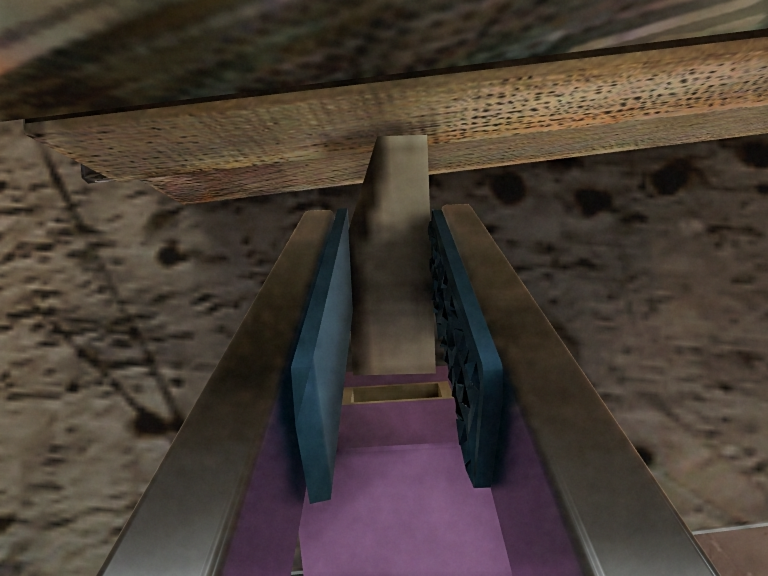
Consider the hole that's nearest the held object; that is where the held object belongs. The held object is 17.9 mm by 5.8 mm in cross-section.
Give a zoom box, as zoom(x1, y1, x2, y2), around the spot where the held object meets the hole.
zoom(160, 60, 580, 480)
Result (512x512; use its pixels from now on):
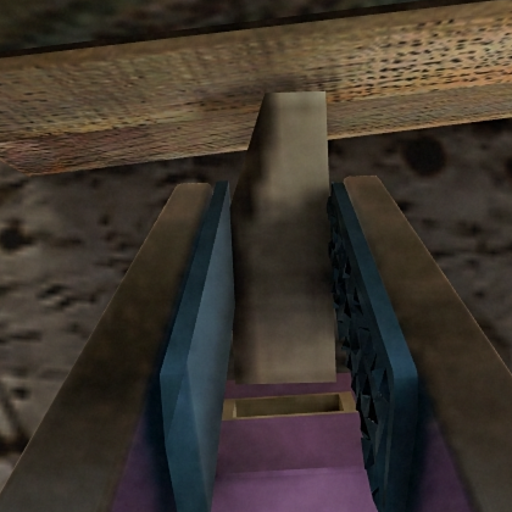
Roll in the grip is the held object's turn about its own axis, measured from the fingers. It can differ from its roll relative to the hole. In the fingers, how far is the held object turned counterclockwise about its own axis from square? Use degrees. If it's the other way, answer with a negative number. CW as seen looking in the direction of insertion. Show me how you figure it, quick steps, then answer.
Across its leading end, its midline runs from [236, 379] to [334, 376]
Square in the fingers, that would run from [236, 379] to [334, 375]
So it's rolled about 1° clockwise
So: -1
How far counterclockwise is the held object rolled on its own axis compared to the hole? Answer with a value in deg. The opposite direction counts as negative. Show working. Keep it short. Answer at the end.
Across its leading end, its midline runs from [236, 379] to [334, 376]
Matched to the hole, that would run from [236, 379] to [334, 375]
So it's rolled about 1° clockwise
So: -1
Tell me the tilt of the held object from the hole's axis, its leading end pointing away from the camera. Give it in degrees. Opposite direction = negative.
0
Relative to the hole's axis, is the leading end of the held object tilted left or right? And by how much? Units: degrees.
left, 1°
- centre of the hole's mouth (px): [287, 405]
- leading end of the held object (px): [285, 377]
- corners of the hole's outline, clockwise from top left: [235, 400], [338, 394], [344, 410], [232, 417]
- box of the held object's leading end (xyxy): [235, 370, 336, 385]
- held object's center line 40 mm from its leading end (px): [276, 153]
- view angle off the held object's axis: 69°
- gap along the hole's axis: 5.1 mm
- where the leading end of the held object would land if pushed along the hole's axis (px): [287, 403]
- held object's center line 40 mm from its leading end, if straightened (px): [271, 153]
